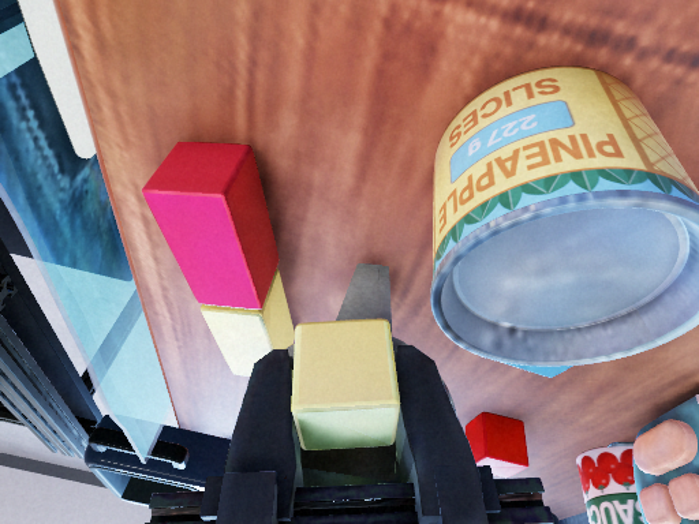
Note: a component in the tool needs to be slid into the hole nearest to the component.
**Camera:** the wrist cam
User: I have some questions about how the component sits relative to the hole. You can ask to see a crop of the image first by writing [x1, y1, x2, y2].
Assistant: [260, 310, 470, 520]
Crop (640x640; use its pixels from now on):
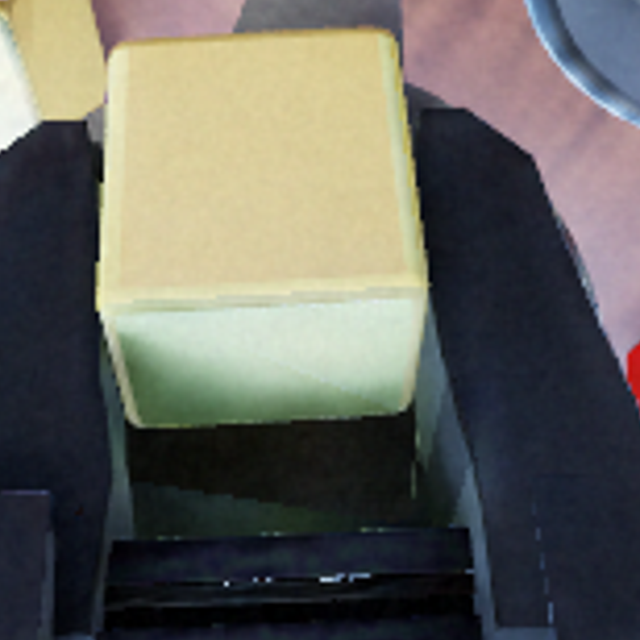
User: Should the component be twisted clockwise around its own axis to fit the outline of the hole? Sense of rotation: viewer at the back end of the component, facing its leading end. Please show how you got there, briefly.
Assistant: Across its leading end, its midline runs from [132, 298] to [395, 283]
Matched to the hole, that would run from [136, 272] to [396, 310]
So it's rolled about 12° counterclockwise
Answer: yes
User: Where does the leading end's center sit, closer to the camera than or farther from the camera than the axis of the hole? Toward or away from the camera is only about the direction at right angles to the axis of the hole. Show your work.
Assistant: Leading end at [264, 291], hole at [268, 334]
Gap along the axis ≈ 0.8 mm
Pushed straight in, it lands at [264, 294]
Its miss has a component of 40.4 px farther from the camera
Scale that way ≈ 8.84 px/mm
Offset = 40.4 / 8.84 = 4.6 mm
Answer: farther
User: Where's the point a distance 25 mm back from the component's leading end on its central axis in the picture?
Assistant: [257, 175]
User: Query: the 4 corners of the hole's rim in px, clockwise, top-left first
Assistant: [150, 176], [436, 213], [411, 526], [77, 471]
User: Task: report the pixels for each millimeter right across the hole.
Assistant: 9.2
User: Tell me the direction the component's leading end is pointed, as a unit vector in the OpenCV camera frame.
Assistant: [0.02, 0.69, 0.72]
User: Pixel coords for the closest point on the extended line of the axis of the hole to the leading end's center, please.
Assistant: [268, 331]
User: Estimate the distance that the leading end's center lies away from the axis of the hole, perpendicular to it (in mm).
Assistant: 4.6 mm
